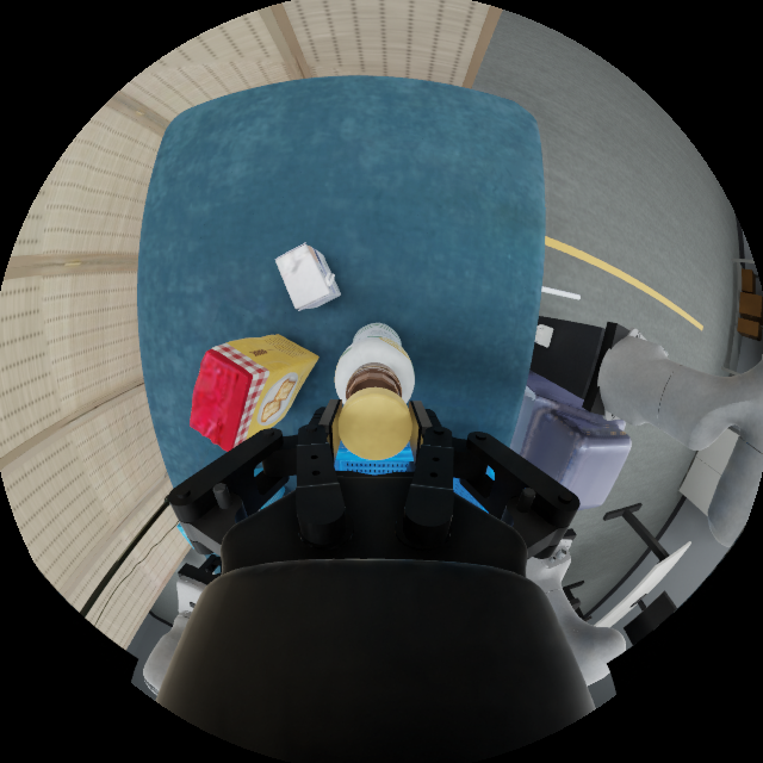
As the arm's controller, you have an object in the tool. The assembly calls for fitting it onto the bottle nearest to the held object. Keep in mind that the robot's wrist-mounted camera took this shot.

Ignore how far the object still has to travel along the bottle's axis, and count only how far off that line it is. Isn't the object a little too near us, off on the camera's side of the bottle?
No

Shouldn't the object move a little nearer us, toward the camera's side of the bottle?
Yes

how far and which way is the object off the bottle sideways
1.7 mm right

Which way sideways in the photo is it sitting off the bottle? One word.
right
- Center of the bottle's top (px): (373, 402)
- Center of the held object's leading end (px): (375, 419)
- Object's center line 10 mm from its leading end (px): (375, 427)
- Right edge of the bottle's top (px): (400, 403)
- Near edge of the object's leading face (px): (376, 386)
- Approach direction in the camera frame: [-0.01, -0.29, 0.96]
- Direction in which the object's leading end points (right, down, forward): [0.00, -0.30, 0.96]
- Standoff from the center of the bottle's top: 18.8 mm
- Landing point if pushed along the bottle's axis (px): (375, 407)
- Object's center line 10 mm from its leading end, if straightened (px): (375, 427)
